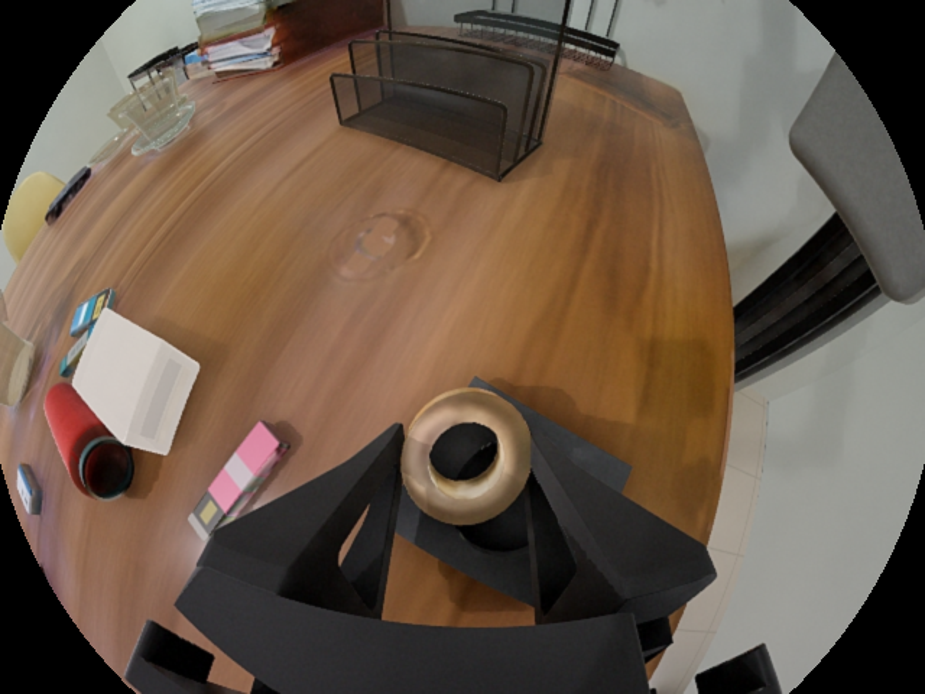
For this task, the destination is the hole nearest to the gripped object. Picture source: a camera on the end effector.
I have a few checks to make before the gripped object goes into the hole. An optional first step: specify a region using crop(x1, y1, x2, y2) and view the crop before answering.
crop(280, 320, 610, 650)
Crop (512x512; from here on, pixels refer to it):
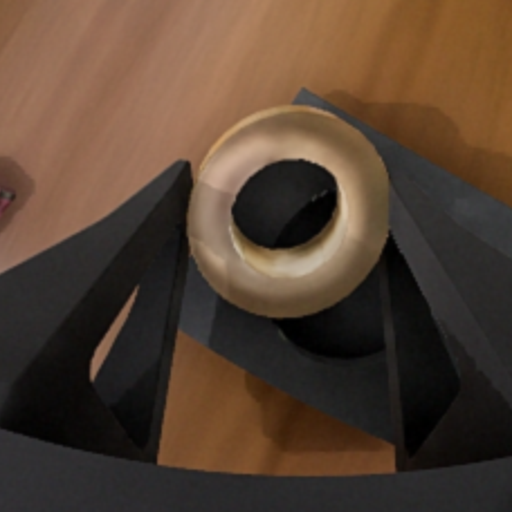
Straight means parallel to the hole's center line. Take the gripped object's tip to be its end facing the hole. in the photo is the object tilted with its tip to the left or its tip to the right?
right
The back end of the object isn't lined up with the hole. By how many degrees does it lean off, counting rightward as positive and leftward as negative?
-3°
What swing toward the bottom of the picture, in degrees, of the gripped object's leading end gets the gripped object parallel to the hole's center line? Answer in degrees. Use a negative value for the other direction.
20
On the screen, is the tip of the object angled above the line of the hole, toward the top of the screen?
Yes
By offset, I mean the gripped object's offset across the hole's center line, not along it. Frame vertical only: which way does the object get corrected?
Toward the bottom
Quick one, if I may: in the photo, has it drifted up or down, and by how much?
Up, 18.9 mm
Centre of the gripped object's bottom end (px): [283, 199]
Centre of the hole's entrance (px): [361, 274]
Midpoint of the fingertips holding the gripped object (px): [285, 183]
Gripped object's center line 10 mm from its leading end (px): [282, 209]
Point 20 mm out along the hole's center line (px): [377, 277]
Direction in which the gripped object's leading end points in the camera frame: [0.03, 0.07, 1.00]
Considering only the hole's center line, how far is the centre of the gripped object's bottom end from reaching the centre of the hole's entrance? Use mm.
Unclear from nearly end-on: roughly 7 to 21 mm. A side view would help.
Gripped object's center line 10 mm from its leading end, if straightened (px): [284, 194]
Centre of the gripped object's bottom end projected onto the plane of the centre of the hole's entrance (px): [281, 203]
